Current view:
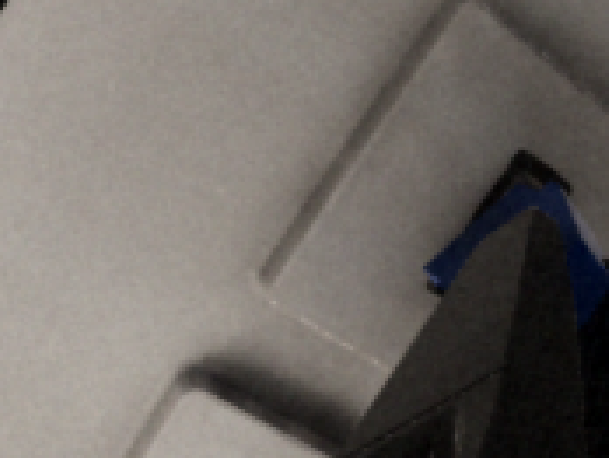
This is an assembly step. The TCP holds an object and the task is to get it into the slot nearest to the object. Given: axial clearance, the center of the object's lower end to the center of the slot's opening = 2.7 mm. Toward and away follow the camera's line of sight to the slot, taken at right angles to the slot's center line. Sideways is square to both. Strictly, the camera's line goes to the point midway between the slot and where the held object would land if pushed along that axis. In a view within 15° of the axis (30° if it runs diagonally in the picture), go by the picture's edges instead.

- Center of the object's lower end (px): [484, 241]
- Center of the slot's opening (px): [502, 236]
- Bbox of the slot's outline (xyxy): [445, 166, 557, 304]
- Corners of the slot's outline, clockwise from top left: [521, 166], [557, 194], [483, 304], [445, 279]
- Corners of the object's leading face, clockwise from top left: [422, 268], [518, 182], [542, 216], [449, 301]
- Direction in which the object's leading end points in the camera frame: [-0.40, -0.27, 0.87]
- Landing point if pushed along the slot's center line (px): [476, 237]
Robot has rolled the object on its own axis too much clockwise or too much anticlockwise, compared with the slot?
clockwise
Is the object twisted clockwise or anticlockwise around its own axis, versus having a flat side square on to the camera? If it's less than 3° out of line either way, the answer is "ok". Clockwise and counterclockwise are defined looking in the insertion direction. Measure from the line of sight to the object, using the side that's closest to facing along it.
Clockwise
